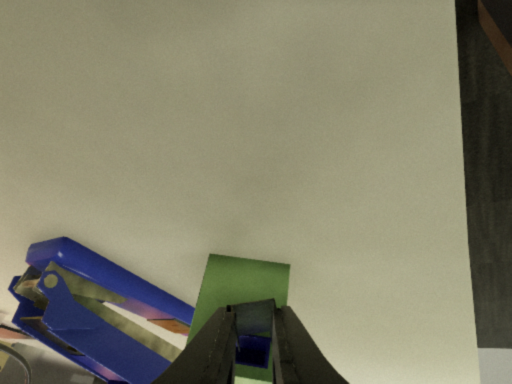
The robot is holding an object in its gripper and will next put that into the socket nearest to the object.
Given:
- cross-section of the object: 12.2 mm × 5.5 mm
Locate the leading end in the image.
(255, 340)
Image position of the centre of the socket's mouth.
(244, 348)
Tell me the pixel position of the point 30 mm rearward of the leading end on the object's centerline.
(254, 315)
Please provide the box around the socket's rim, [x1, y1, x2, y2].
[220, 332, 267, 365]
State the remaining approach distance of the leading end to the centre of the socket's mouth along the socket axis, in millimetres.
Unclear when looking along the axis: roughly 0 to 7 mm. A look from the side would help.
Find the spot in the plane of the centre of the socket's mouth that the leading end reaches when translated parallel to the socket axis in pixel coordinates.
(255, 342)
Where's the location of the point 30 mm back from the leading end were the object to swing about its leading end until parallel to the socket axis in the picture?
(254, 314)
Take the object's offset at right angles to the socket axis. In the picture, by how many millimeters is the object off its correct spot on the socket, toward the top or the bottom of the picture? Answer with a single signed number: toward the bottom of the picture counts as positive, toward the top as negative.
-2.0 mm
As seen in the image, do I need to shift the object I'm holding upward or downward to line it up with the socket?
downward
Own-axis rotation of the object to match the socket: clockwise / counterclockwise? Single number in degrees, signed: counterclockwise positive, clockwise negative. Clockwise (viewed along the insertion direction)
-17
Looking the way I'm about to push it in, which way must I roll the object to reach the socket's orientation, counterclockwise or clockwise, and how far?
Clockwise, 17°.
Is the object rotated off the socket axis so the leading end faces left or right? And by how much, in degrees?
0 degrees
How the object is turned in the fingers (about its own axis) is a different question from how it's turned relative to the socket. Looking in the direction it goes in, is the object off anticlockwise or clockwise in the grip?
anticlockwise
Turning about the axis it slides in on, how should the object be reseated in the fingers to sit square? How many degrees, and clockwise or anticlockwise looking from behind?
10 degrees clockwise
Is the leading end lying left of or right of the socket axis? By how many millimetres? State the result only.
Right, 3.8 mm
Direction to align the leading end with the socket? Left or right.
Left
